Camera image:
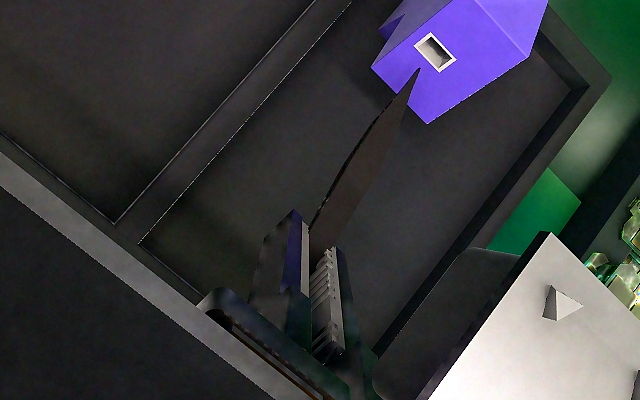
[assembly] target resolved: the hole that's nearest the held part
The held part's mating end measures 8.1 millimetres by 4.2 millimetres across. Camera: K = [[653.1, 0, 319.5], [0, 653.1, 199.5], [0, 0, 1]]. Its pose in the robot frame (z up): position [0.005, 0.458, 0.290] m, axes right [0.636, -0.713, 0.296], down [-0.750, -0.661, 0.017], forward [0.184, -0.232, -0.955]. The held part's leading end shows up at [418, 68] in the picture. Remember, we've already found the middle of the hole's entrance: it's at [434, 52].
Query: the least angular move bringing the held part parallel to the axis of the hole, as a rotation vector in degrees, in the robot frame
[0, 5, 0]

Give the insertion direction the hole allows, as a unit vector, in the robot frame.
[0.85, 0.00, -0.53]

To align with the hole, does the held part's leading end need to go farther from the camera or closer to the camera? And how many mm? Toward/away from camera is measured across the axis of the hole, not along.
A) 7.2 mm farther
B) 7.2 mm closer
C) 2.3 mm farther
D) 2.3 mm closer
B

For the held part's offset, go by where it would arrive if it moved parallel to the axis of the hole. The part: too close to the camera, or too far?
Too far

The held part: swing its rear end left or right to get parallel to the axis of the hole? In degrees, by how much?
1 degree right

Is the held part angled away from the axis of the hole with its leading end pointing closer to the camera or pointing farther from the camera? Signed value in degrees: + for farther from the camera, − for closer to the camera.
-5

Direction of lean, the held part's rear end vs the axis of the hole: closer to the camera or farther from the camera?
Farther

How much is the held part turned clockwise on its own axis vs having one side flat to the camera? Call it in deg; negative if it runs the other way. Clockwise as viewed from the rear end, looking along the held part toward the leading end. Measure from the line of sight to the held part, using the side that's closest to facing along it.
20
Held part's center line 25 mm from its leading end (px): [393, 111]
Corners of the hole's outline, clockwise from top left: [417, 47], [431, 36], [452, 58], [438, 68]
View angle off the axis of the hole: 33 degrees
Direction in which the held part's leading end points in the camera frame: [0.43, -0.68, 0.59]
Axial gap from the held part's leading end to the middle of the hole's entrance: 2.7 mm
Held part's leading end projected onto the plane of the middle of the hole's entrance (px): [421, 65]
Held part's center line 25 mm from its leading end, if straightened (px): [397, 107]
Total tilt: 5 degrees
